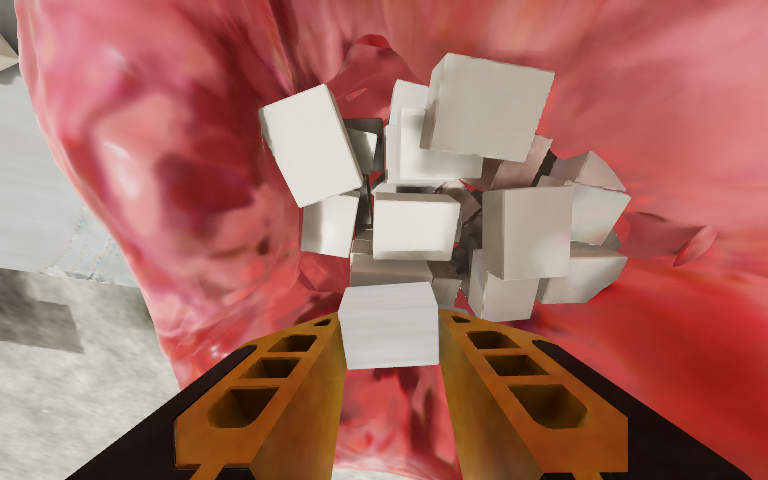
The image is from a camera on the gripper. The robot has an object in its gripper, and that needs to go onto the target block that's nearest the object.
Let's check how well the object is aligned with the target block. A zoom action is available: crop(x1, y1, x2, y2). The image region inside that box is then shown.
crop(330, 190, 490, 350)
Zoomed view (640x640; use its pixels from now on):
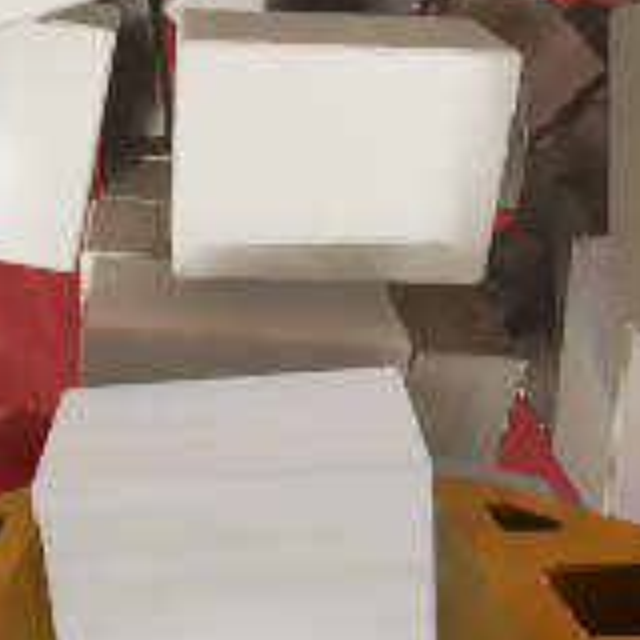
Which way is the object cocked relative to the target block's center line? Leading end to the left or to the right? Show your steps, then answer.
Leading end at (239,483)
10 mm back along its center line: (240,545)
If it were straight, that would be at (247,551)
The difference has a component of 6.2 px to the left
At about 10.02 px/mm, that's 6.2 / 10.02 = 0.6 mm
Its rear end leans asin(0.6 / 10) = 3° that way, so its leading end points to the right
Answer: right
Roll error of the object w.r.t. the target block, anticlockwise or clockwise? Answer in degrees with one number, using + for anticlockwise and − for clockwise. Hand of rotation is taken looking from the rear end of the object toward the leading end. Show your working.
Across its leading end, its midline runs from (79,494) to (401,473)
Matched to the target block, that would run from (78,471) to (399,496)
So it's rolled about 10° anticlockwise
Answer: 10
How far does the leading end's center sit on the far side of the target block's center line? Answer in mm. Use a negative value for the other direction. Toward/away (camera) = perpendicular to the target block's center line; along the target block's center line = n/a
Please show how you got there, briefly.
Leading end at (239,483), target block at (237,440)
Gap along the axis ≈ 2.5 mm
Pushed straight on, it lands at (237,468)
Its miss has a component of 28.2 px further from the camera
Scale that way ≈ 7.21 px/mm
Offset = 28.2 / 7.21 = 3.9 mm
Answer: 3.9
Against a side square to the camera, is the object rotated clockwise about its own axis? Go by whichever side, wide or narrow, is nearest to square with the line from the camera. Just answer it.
no
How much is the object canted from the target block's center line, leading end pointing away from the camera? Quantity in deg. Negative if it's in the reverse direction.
5
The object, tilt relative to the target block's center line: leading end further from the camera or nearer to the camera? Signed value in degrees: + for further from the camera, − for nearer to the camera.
5
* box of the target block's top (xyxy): [72, 327, 416, 539]
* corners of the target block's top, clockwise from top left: (77,327), (416,341), (377,539), (72,532)
